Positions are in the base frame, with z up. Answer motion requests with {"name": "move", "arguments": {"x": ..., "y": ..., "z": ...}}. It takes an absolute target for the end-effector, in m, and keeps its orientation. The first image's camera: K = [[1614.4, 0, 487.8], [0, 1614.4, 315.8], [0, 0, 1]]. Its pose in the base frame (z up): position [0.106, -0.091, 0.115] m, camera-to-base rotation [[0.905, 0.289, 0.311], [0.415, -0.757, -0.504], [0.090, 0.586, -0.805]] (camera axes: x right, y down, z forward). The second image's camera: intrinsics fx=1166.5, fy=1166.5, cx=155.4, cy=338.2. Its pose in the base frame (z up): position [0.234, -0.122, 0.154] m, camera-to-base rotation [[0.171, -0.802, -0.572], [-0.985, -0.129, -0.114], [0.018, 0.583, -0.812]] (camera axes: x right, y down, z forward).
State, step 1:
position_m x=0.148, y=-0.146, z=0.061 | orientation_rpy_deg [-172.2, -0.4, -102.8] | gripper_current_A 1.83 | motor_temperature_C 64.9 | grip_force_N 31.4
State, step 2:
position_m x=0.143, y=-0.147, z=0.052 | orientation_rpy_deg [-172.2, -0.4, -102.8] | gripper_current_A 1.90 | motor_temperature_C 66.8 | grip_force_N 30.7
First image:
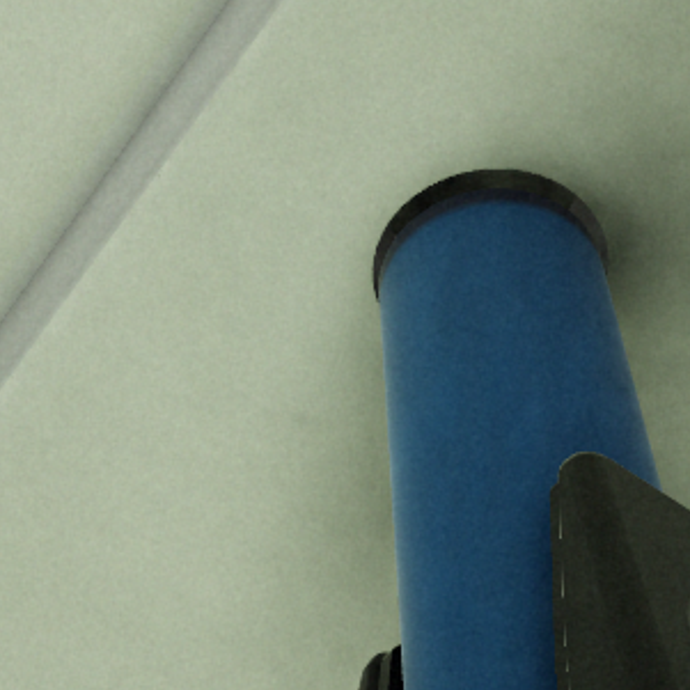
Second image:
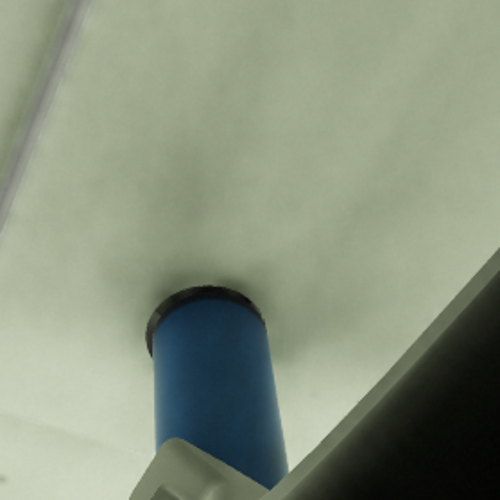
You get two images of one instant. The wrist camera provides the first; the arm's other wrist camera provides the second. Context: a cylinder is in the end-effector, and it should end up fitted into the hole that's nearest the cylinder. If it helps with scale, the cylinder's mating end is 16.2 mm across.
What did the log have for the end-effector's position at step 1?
x=0.148, y=-0.146, z=0.061
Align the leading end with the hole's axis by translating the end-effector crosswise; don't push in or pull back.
{"name": "move", "arguments": {"x": 0.143, "y": -0.147, "z": 0.052}}
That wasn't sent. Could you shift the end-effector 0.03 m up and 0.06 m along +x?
{"name": "move", "arguments": {"x": 0.203, "y": -0.147, "z": 0.082}}
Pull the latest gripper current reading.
1.90 A
